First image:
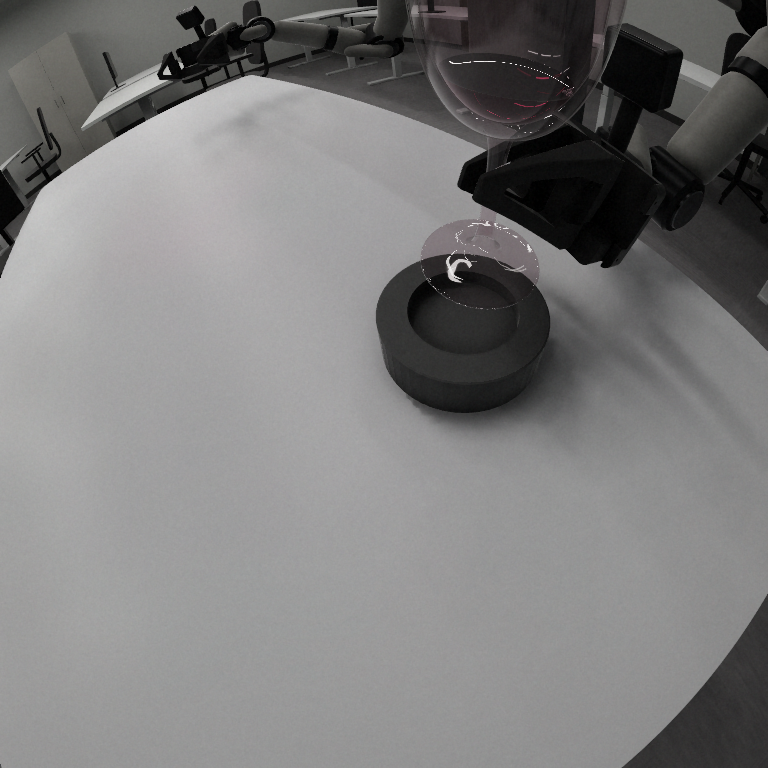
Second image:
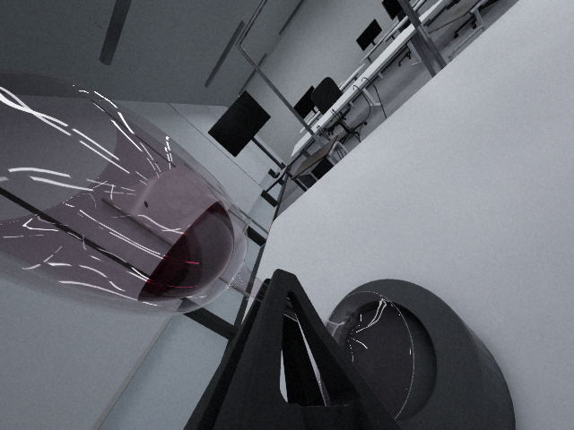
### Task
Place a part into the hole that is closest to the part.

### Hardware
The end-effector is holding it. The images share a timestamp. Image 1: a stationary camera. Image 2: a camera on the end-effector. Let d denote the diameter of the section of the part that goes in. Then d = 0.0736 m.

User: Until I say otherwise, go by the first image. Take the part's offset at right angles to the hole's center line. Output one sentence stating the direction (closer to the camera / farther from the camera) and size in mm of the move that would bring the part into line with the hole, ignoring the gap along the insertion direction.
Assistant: Move it 10.1 mm closer to the camera.

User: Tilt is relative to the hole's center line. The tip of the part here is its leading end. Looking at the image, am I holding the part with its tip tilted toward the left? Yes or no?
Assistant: Yes

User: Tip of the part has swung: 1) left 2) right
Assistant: 1

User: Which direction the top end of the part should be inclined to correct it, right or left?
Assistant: It should be inclined to the left.

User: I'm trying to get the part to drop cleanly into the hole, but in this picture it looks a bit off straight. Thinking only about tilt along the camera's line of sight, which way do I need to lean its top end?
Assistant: Away from the camera

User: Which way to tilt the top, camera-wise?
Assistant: Away from the camera.

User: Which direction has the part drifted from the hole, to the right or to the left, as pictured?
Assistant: It has drifted to the right.
